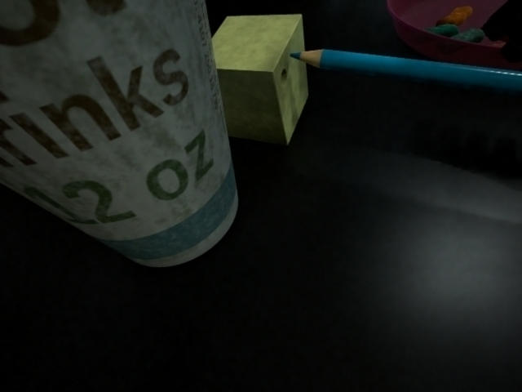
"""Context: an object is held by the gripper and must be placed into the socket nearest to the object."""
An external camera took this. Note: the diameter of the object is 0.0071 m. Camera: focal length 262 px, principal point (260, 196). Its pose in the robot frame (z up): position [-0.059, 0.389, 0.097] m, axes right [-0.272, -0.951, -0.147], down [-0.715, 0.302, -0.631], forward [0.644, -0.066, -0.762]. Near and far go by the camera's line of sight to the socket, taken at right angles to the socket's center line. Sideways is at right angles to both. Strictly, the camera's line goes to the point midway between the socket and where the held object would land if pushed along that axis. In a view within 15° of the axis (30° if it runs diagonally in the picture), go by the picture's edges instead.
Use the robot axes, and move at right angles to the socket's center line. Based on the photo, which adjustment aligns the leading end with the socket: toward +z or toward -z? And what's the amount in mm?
-z, 9 mm
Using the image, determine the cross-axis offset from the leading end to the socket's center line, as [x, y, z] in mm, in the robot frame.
[-2.1, 1.8, -8.9]
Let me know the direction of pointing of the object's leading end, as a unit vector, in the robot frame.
[0.68, 0.73, 0.06]
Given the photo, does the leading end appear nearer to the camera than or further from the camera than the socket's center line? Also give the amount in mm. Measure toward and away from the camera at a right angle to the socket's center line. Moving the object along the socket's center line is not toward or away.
Nearer, 1 mm
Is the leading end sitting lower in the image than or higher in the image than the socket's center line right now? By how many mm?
Higher, 9 mm
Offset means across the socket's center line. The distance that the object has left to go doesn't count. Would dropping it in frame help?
Yes
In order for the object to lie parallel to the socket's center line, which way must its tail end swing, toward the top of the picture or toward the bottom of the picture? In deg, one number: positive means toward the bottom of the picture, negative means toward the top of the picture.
-4.6
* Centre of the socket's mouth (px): (283, 77)
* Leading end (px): (289, 54)
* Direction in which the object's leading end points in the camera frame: [-0.89, -0.31, 0.35]
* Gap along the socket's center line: 3 mm
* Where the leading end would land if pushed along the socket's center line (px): (284, 54)
